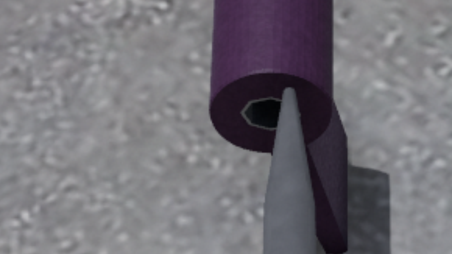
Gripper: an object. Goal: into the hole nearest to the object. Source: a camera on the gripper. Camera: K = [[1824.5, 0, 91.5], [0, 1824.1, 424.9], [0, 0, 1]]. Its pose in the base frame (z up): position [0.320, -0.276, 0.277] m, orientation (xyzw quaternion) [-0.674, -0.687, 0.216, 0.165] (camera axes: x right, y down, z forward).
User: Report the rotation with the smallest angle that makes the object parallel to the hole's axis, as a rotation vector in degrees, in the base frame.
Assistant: [0, 4, 0]
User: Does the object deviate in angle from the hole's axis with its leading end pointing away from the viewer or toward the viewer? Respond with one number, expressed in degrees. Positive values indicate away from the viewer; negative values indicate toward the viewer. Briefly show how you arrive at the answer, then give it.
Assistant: If it were straight, the object would be seen about 48° from end-on
It's seen about 44° from end-on
Its rear end leans 48 - 44 = 4° toward the viewer, so its leading end points away from the viewer
Answer: 4
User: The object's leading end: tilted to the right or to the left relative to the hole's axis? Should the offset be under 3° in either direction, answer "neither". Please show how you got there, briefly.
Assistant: Leading end at (289, 91)
30 mm back along its center line: (288, 228)
If it were straight, that would be at (286, 237)
The difference has a component of 1.8 px to the right
At about 6.43 px/mm, that's 1.8 / 6.43 = 0.3 mm
Its rear end leans asin(0.3 / 30) = 1° that way, so its leading end points to the left
Answer: neither
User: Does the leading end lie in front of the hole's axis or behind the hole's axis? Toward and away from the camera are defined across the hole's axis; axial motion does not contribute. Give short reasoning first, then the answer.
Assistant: Leading end at (289, 91), hole at (270, 113)
Gap along the axis ≈ 0.9 mm
Pushed straight in, it lands at (289, 87)
Its miss has a component of 26.3 px toward the viewer
Scale that way ≈ 4.01 px/mm
Offset = 26.3 / 4.01 = 6.6 mm
Answer: In front
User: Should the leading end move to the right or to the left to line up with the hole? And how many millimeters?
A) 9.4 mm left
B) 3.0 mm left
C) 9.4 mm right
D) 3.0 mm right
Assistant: B
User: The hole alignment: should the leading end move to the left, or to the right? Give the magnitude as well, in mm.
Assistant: Left, 3.0 mm
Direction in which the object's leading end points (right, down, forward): [0.06, -0.82, 0.58]
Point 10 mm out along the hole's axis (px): (269, 160)
